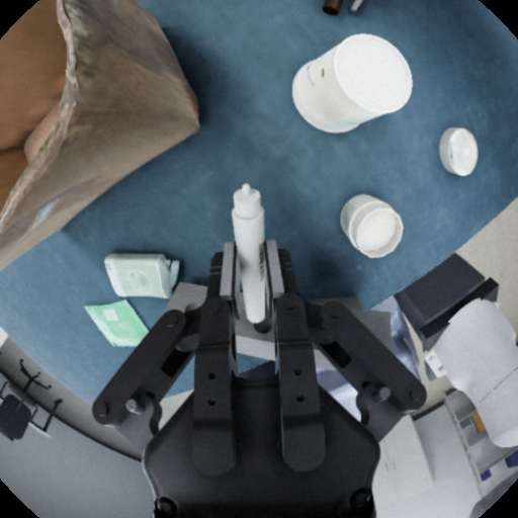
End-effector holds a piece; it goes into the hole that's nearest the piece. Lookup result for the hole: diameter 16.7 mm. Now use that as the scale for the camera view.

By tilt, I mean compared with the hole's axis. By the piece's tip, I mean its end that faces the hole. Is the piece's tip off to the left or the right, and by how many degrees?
The left, 5°
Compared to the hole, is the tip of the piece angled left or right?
Left.
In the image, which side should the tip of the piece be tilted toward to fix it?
Right
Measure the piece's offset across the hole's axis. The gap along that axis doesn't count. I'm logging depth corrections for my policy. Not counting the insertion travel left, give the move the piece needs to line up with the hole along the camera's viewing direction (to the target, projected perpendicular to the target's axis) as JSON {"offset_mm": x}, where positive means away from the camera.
{"offset_mm": -5.3}
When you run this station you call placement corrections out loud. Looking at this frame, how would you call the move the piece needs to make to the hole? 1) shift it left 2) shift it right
2
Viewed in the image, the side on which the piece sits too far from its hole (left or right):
Left
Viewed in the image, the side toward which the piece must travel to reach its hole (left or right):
Right
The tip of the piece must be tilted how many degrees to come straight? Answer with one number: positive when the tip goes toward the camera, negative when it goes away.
+4°
